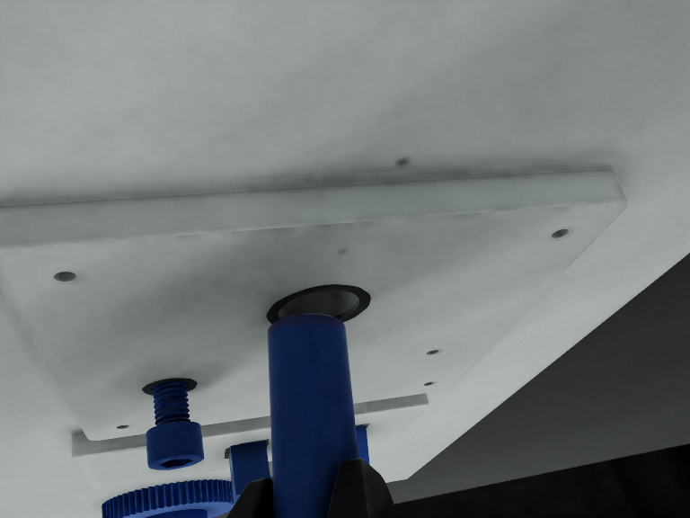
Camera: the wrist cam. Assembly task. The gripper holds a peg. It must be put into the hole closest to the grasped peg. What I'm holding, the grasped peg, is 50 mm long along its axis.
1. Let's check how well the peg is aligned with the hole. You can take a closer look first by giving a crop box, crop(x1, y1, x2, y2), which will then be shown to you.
crop(200, 218, 500, 518)
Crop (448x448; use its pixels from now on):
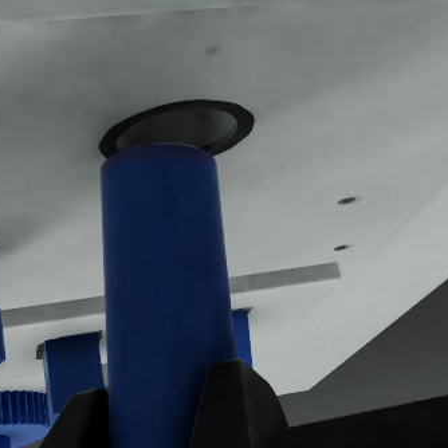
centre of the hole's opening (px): [177, 136]
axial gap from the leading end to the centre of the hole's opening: 4.0 mm

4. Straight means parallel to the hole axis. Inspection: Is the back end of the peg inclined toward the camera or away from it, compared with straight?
The back end is inclined 4° toward the camera.

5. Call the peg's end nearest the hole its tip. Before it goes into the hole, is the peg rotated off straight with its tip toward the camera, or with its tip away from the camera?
It's rotated with its tip away from the camera.
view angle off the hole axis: 67°
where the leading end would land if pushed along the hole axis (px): [153, 139]
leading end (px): [158, 166]
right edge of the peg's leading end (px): [216, 161]
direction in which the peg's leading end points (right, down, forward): [-0.08, -0.86, 0.51]

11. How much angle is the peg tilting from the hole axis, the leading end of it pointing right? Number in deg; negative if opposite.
6

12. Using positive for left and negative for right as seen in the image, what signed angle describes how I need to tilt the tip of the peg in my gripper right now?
6°
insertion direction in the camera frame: [-0.19, -0.87, 0.45]

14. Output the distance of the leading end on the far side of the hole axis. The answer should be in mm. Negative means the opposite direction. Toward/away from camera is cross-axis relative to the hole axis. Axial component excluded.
-0.3
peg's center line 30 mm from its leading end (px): [171, 390]
